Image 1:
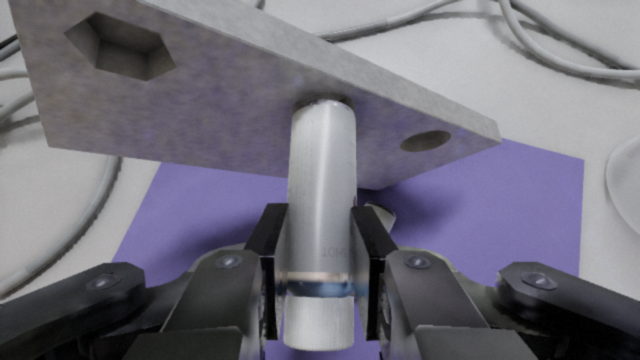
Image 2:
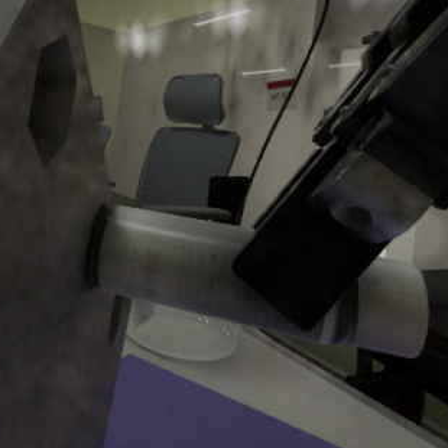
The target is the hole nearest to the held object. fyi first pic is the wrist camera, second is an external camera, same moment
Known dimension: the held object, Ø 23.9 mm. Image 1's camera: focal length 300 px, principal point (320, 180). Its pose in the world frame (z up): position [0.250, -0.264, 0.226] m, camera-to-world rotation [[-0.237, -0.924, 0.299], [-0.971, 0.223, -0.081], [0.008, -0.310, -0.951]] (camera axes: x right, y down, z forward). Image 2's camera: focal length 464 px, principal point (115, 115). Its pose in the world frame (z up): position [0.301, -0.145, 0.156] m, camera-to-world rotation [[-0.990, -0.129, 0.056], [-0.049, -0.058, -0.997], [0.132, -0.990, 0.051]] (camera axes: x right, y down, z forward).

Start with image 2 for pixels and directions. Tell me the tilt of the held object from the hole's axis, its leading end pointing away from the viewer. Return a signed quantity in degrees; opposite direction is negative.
6
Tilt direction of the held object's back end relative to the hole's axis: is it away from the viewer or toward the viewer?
Toward
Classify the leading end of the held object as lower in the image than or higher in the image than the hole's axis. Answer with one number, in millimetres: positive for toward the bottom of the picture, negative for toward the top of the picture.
-0.6
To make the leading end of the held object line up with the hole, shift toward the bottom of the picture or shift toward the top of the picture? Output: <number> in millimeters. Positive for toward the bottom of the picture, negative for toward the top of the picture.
0.6
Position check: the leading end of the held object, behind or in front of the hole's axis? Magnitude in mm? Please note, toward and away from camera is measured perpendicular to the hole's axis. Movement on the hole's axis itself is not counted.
0.0 mm
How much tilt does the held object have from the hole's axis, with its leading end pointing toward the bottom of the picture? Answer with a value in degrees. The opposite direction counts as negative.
-1
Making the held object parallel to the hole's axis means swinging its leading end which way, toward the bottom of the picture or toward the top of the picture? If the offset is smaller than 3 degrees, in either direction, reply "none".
none
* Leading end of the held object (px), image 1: (323, 114)
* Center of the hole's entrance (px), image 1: (322, 111)
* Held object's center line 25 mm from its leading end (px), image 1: (322, 177)
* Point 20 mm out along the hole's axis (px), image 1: (327, 159)
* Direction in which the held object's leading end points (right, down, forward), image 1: [0.03, -0.95, 0.31]
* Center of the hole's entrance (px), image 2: (97, 246)
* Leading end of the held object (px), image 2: (103, 245)
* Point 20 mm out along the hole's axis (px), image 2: (166, 259)
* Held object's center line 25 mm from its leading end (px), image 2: (190, 263)
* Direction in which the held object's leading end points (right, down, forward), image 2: [-0.94, -0.11, 0.32]
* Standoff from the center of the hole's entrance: 1.8 mm
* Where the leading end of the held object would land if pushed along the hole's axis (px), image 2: (97, 244)
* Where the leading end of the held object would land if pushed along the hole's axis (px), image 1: (323, 110)
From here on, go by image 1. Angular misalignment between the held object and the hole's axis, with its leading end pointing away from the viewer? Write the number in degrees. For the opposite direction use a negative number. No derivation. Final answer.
1
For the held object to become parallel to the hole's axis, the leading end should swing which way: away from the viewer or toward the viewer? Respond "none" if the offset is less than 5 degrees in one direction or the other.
none
